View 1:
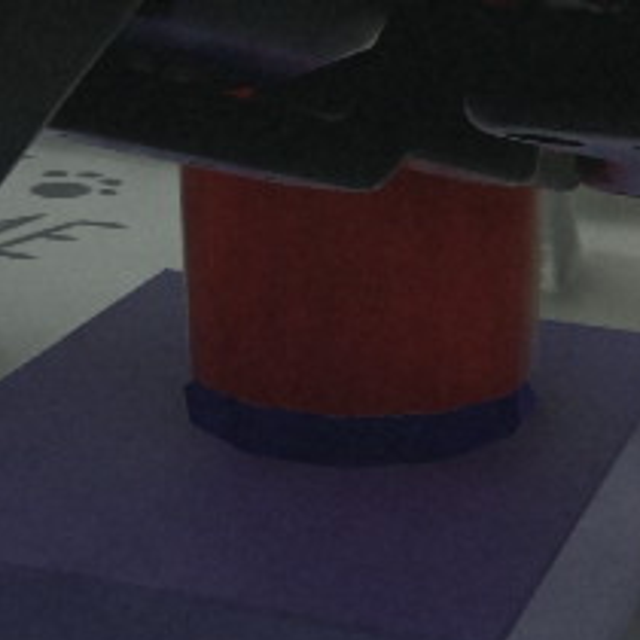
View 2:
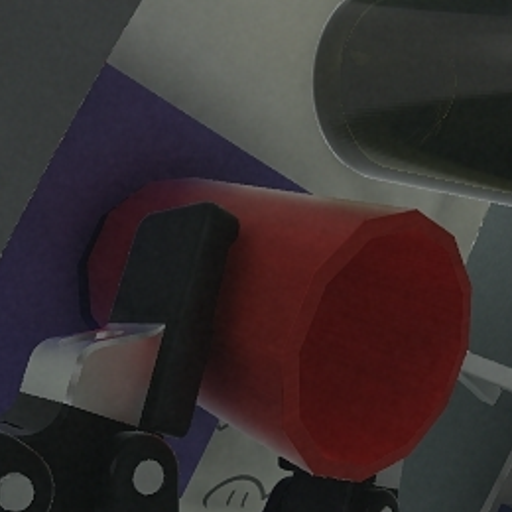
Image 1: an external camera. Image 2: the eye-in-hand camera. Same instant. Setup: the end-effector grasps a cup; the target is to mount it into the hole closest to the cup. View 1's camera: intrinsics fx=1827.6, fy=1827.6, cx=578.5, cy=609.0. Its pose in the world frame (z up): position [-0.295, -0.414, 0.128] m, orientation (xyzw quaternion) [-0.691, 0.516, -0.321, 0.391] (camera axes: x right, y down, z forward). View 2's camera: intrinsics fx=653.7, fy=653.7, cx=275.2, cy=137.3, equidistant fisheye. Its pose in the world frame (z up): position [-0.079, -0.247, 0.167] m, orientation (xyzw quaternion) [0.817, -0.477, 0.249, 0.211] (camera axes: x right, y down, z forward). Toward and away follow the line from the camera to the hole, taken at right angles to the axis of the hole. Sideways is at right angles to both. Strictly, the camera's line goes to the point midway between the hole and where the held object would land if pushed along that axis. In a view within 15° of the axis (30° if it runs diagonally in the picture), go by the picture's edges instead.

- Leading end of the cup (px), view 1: [362, 361]
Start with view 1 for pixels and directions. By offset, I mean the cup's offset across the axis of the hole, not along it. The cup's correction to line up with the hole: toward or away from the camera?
Toward
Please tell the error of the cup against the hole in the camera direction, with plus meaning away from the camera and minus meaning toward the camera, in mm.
+1.9 mm
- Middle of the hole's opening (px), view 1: [361, 393]
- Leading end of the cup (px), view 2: [175, 272]
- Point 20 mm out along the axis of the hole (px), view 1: [358, 245]
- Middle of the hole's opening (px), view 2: [166, 276]
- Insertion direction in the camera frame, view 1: [-0.04, 0.87, 0.49]
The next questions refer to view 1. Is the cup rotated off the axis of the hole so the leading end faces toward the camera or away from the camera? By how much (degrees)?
5° toward
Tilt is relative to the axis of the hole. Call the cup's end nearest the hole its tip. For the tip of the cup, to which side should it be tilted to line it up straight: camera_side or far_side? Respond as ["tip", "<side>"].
["tip", "far_side"]
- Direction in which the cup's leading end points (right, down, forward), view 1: [-0.04, 0.91, 0.42]
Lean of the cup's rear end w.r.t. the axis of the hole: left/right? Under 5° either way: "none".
none
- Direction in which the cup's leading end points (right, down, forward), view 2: [-0.63, -0.03, 0.78]
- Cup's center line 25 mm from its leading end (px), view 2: [237, 297]
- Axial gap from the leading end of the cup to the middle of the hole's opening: 3.7 mm
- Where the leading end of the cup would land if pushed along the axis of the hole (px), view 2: [168, 268]
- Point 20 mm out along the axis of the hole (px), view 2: [210, 302]
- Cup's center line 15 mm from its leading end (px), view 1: [362, 247]
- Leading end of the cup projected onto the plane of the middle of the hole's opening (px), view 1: [363, 388]
